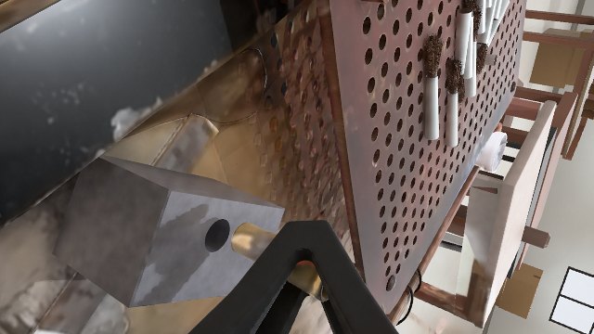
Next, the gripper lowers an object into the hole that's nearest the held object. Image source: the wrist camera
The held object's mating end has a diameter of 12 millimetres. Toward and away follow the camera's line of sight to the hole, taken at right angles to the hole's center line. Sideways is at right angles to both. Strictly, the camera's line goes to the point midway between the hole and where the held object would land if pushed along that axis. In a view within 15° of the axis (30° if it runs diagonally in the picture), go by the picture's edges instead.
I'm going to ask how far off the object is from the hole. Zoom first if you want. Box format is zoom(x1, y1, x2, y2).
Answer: zoom(180, 120, 350, 290)
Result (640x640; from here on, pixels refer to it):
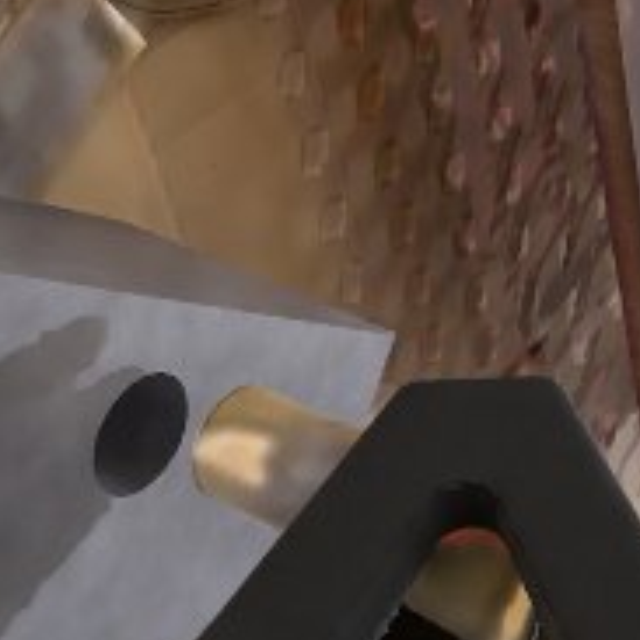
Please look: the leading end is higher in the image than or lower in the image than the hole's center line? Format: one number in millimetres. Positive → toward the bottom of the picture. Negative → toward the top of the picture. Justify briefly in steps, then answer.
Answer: Leading end at (228, 437), hole at (141, 434)
Gap along the axis ≈ 10.4 mm
Pushed straight in, it lands at (148, 399)
Its miss has a component of 35.0 px toward the top of the picture
Scale that way ≈ 10.5 px/mm
Offset = 35.0 / 10.5 = 3.3 mm
So: -3.3
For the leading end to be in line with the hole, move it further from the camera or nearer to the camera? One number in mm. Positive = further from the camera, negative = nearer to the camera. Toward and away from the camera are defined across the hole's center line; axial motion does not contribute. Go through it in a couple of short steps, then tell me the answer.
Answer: Leading end at (228, 437), hole at (141, 434)
Gap along the axis ≈ 10.4 mm
Pushed straight in, it lands at (148, 399)
Its miss has a component of 10.3 px nearer to the camera
Scale that way ≈ 6.21 px/mm
Offset = 10.3 / 6.21 = 1.7 mm
So: 1.7
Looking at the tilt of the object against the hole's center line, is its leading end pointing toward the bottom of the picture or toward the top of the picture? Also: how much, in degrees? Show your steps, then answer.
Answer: Leading end at (228, 437)
30 mm back along its center line: (493, 569)
If it were straight, that would be at (493, 565)
The difference has a component of 3.7 px toward the bottom of the picture
At about 11.99 px/mm, that's 3.7 / 11.99 = 0.3 mm
Its tail end leans asin(0.3 / 30) = 1° that way, so its leading end points toward the top of the picture
So: 1 degree up
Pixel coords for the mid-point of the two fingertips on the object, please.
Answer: (491, 445)
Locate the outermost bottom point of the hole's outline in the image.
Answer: (110, 495)
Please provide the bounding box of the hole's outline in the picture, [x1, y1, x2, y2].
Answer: [93, 372, 187, 497]
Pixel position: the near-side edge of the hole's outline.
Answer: (104, 417)
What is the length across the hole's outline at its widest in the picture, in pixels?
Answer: 134
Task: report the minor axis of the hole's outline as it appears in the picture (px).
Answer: 79
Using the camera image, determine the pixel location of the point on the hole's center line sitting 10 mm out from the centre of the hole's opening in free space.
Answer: (218, 472)
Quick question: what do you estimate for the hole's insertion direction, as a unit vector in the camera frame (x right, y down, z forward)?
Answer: [-0.81, -0.28, 0.51]
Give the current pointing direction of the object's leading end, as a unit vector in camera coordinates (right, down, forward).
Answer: [-0.81, -0.30, 0.51]
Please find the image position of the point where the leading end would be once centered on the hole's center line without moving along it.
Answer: (221, 474)
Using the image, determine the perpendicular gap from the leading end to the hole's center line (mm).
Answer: 3.7
